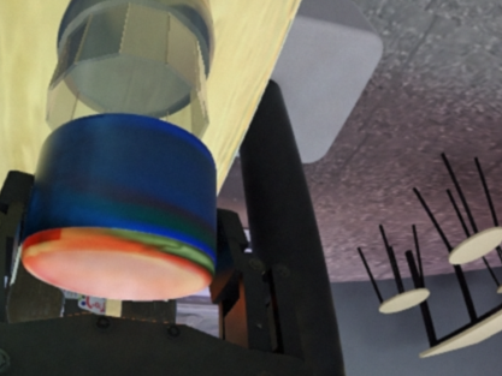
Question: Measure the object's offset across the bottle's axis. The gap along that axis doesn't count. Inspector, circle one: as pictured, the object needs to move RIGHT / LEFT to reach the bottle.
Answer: Left
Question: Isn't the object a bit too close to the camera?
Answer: No
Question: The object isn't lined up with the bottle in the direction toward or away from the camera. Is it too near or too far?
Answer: Too far
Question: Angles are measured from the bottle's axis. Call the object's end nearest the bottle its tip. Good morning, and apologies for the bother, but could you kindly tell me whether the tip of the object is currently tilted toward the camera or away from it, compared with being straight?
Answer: Toward
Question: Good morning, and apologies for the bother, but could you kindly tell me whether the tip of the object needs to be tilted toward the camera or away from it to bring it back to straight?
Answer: Away
